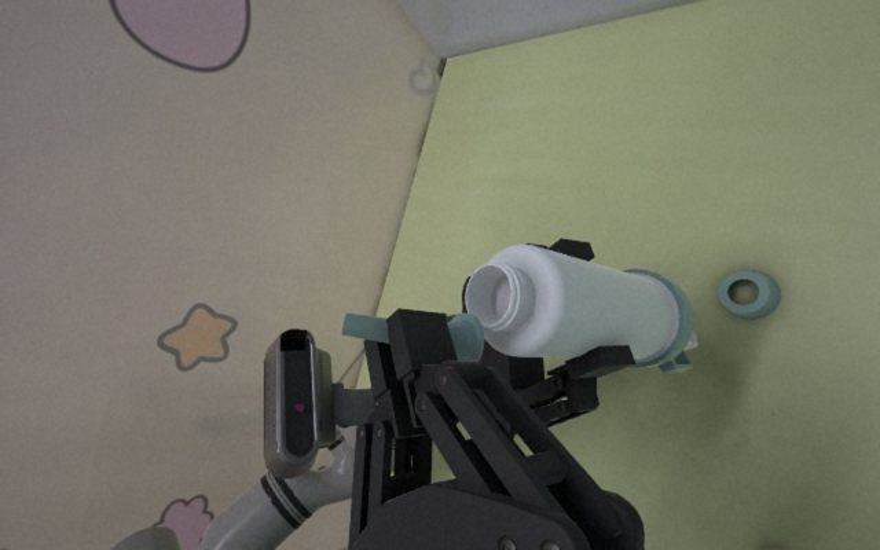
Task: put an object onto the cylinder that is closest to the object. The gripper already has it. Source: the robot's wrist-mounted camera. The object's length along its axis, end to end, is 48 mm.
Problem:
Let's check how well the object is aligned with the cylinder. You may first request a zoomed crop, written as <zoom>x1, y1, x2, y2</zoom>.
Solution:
<zoom>240, 230, 540, 530</zoom>
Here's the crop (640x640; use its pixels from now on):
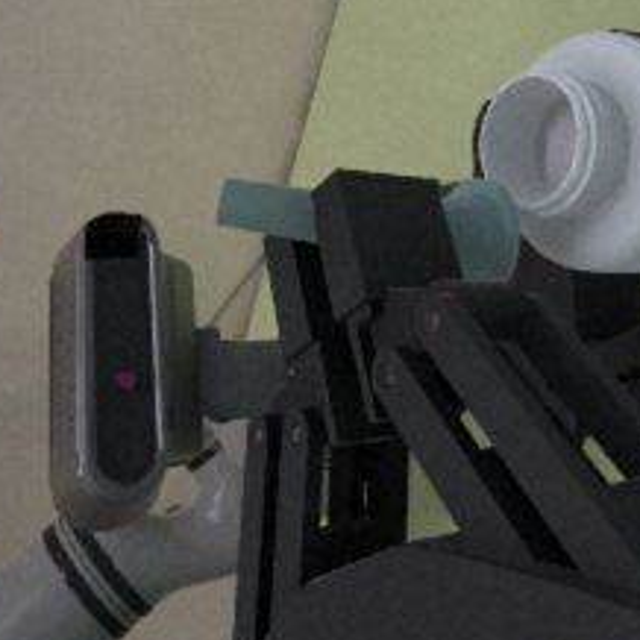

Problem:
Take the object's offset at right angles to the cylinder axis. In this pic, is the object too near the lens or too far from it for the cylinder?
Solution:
Too far

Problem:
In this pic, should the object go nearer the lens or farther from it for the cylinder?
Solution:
Nearer

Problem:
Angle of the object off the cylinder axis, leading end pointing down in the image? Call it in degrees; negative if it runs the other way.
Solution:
4

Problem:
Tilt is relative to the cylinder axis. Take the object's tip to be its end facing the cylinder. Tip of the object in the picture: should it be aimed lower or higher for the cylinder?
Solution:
higher

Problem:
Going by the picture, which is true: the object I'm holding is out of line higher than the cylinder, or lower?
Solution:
lower

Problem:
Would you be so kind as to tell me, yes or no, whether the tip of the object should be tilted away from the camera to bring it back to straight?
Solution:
Yes

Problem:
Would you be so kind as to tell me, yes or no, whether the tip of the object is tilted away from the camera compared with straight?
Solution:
No

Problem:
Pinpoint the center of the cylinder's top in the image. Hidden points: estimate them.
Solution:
(526, 139)

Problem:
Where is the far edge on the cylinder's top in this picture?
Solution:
(476, 137)

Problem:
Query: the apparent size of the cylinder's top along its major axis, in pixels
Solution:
144 px

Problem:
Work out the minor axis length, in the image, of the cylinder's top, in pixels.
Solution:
104 px

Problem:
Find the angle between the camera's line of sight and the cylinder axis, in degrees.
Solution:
44°

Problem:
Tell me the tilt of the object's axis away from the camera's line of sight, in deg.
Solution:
50°

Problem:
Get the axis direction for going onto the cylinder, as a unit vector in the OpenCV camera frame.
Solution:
[0.76, 0.15, 0.63]

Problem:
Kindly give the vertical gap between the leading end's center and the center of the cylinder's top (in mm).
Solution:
1.6 mm

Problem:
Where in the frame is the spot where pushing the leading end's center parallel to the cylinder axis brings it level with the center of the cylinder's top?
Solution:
(482, 242)
